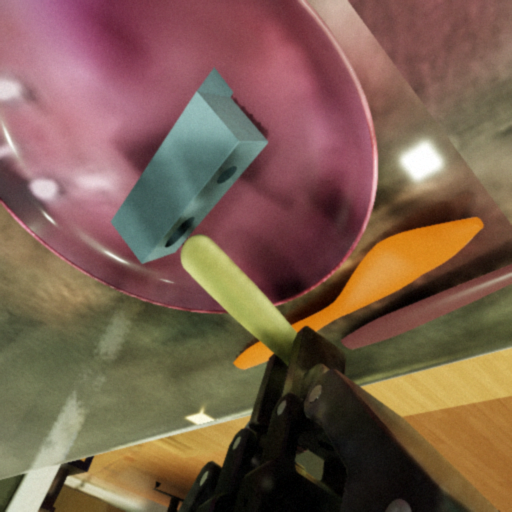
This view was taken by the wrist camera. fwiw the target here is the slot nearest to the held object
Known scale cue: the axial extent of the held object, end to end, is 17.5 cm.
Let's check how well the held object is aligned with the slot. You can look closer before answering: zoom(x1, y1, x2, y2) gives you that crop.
zoom(120, 160, 350, 390)
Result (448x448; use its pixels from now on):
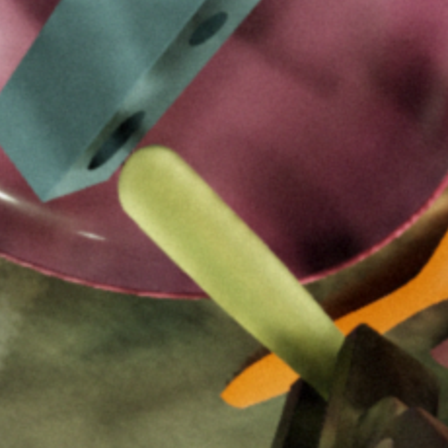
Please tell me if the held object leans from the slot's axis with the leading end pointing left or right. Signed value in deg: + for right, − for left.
-6
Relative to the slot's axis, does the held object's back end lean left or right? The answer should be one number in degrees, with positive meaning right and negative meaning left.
6
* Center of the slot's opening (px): (116, 141)
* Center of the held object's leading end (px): (128, 160)
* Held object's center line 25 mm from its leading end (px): (204, 238)
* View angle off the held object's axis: 72°
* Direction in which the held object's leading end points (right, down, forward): [-0.70, -0.69, 0.16]
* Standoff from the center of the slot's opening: 4.5 mm
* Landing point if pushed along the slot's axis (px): (116, 144)
